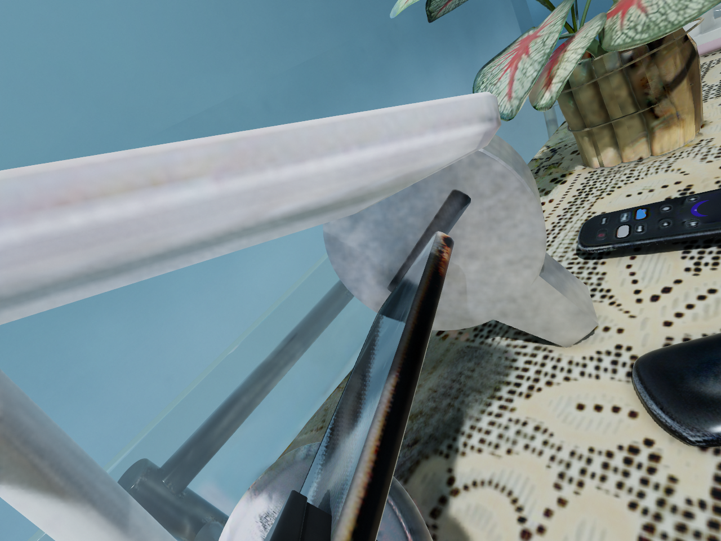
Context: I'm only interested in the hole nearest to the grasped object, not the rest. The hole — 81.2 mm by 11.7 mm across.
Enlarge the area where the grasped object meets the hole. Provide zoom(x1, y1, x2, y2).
zoom(200, 91, 650, 541)
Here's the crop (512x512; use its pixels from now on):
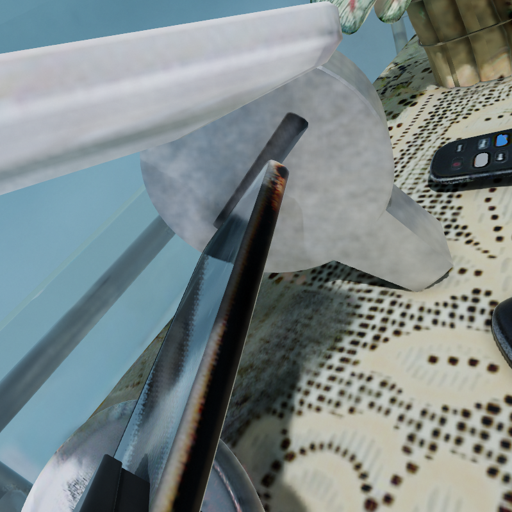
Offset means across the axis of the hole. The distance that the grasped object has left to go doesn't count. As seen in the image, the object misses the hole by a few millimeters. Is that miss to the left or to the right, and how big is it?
To the left, 1.7 mm
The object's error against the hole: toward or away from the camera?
Away
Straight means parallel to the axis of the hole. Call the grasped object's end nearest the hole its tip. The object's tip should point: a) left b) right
a
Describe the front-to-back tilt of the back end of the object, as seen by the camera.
Leaning away from the camera
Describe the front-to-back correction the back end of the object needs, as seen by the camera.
Leaning toward the camera
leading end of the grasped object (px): (242, 211)
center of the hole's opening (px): (255, 180)
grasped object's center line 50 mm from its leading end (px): (214, 285)
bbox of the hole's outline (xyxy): [215, 112, 304, 233]
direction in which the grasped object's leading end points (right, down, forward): [0.33, -0.61, 0.72]
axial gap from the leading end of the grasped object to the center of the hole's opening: 13.9 mm
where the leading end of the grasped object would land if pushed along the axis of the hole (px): (247, 196)
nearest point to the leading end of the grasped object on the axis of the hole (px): (251, 194)
